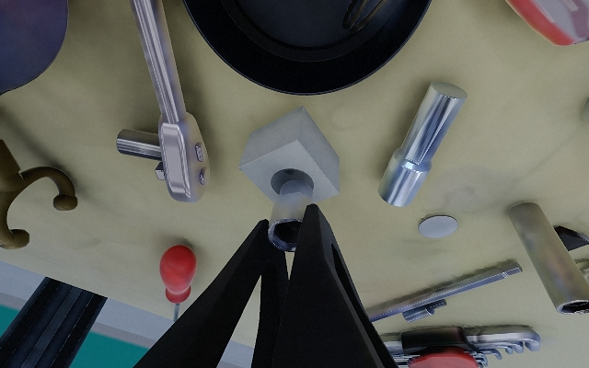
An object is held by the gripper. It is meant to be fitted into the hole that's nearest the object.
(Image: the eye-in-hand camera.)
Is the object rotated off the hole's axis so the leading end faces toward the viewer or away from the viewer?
Away
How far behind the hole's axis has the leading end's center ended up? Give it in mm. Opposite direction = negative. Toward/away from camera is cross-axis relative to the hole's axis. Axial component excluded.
4
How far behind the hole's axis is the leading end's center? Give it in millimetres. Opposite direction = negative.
4
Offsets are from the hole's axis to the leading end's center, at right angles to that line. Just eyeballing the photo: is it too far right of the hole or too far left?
It's too far right.
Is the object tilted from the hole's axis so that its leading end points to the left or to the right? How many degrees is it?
0 degrees
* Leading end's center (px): x=296, y=193
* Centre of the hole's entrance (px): x=292, y=184
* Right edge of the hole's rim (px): x=313, y=187
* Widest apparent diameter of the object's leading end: 34 px
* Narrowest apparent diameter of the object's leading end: 26 px
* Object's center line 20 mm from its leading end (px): x=292, y=226
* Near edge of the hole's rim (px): x=294, y=168
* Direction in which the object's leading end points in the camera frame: [0.08, -0.59, 0.80]
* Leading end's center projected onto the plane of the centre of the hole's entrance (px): x=296, y=191
